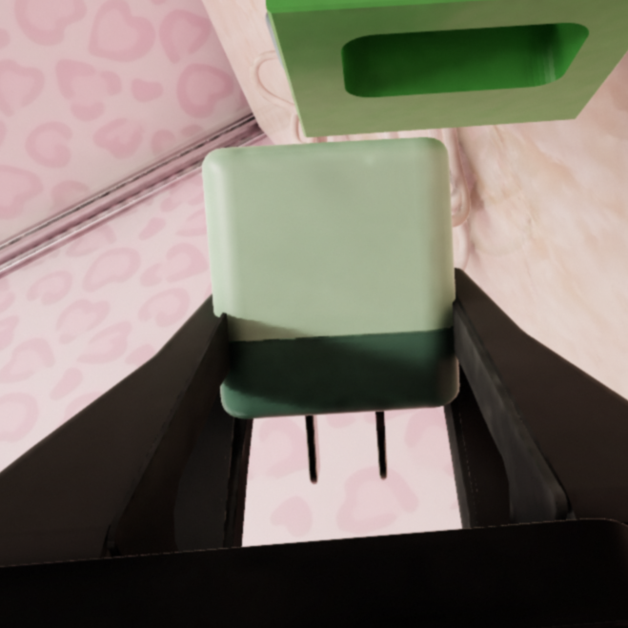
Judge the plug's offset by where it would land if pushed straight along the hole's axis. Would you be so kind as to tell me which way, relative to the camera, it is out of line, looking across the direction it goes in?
Toward the camera
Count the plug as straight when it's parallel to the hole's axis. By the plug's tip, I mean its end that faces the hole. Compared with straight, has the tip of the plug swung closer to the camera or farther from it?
closer
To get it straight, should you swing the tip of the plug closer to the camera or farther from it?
farther
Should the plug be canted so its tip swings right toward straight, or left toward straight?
Left
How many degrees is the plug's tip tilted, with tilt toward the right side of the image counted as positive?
2°
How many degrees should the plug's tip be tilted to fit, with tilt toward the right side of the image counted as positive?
-2°
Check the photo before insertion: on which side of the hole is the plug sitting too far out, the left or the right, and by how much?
The left, 24.7 mm
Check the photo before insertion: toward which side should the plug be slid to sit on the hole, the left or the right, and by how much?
The right, 24.7 mm
